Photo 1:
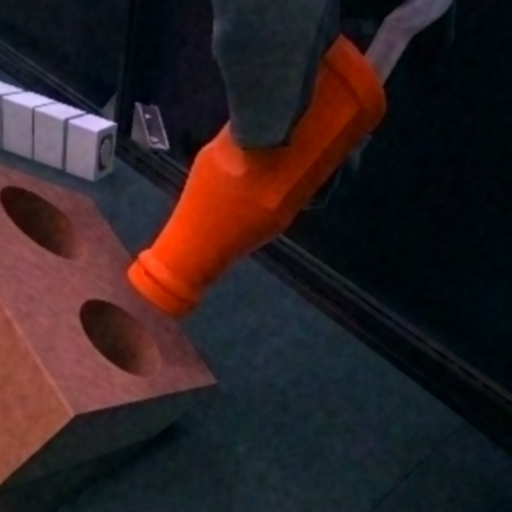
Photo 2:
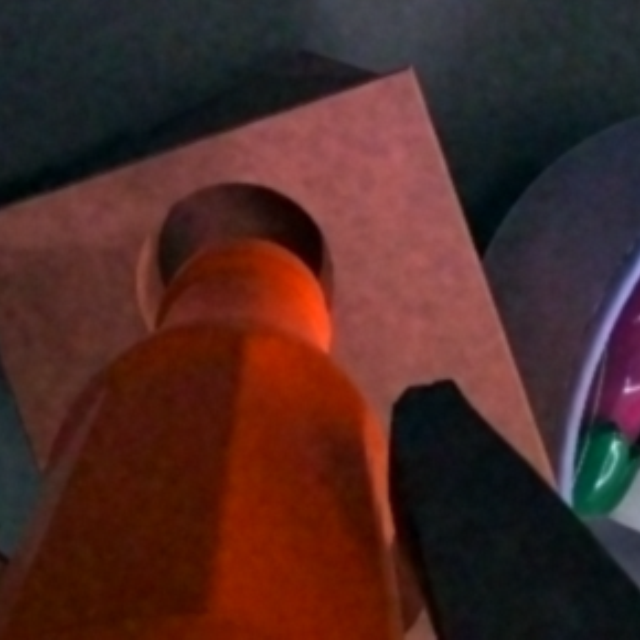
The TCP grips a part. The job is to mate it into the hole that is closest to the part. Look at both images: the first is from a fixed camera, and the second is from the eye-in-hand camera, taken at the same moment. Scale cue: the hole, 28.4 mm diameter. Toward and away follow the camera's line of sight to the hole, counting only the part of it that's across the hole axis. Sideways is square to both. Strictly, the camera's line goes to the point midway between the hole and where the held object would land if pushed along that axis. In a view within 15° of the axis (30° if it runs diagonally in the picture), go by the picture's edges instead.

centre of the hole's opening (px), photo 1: (122, 337)
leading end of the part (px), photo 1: (156, 296)
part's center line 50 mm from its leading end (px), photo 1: (278, 151)
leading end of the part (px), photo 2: (244, 312)
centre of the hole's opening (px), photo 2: (235, 280)
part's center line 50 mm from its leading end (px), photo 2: (203, 598)
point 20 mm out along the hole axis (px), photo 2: (229, 311)
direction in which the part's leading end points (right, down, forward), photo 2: [0.04, -0.18, 0.98]
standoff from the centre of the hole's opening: 16.9 mm
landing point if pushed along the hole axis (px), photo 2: (247, 286)
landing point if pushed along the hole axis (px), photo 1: (117, 334)
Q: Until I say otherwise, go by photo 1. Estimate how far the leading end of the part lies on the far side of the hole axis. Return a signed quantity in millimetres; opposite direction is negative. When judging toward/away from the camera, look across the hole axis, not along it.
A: -0.7
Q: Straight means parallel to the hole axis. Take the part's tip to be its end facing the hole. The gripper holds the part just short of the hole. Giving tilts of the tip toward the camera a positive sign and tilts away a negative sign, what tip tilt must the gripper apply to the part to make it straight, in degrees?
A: -9°
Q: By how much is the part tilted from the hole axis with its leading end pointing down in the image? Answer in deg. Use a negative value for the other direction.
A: 6
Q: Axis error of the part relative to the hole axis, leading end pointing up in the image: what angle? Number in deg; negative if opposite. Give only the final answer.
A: -6
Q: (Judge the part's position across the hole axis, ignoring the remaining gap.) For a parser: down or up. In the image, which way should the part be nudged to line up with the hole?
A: down
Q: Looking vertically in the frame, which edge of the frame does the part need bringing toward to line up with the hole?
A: The bottom edge
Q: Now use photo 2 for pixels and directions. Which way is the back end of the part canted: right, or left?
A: It's canted left.
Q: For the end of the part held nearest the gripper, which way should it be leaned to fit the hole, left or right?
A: right
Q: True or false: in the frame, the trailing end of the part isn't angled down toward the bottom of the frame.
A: False
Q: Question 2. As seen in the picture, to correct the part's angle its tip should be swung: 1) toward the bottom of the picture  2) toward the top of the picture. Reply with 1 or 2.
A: 1
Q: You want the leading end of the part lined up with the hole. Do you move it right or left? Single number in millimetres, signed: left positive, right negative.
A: 1.8
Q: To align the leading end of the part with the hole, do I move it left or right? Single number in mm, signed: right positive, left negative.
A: -1.8
